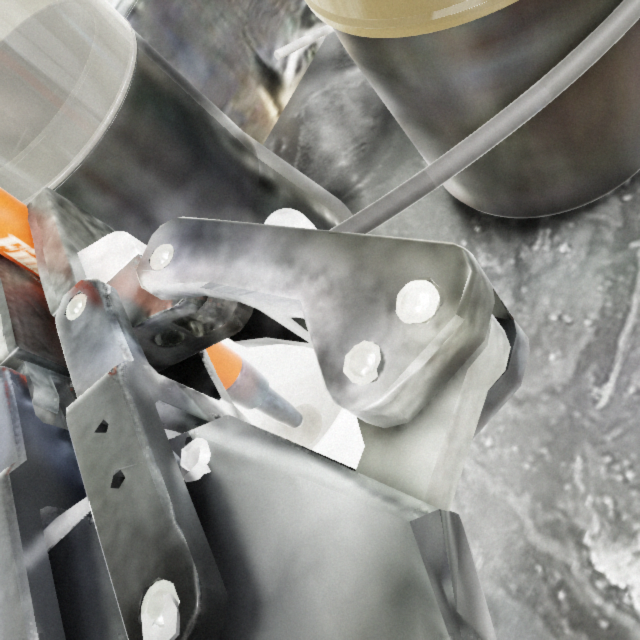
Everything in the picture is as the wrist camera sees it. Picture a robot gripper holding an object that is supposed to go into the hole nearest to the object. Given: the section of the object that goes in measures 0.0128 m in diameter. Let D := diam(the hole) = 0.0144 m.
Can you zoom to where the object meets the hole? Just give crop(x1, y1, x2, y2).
crop(200, 340, 340, 480)
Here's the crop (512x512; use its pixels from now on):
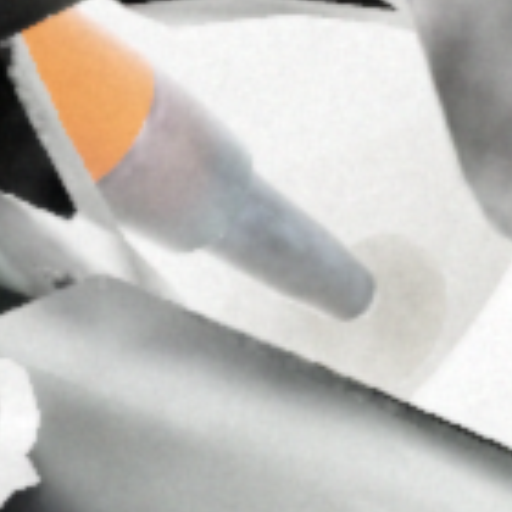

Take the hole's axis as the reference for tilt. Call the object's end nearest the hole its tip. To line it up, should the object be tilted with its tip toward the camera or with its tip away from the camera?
Tilt it 11° with its tip away from the camera.

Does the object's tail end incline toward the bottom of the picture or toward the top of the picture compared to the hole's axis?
Up

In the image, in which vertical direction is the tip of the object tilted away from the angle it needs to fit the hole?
Down

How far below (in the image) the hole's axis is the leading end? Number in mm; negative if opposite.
0

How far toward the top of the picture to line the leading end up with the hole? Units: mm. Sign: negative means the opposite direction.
0
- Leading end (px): [368, 305]
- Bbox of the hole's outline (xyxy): [307, 233, 446, 391]
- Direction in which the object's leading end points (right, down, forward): [0.59, 0.51, 0.63]
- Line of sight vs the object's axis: 47 degrees
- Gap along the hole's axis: 1 mm
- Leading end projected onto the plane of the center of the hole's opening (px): [375, 308]
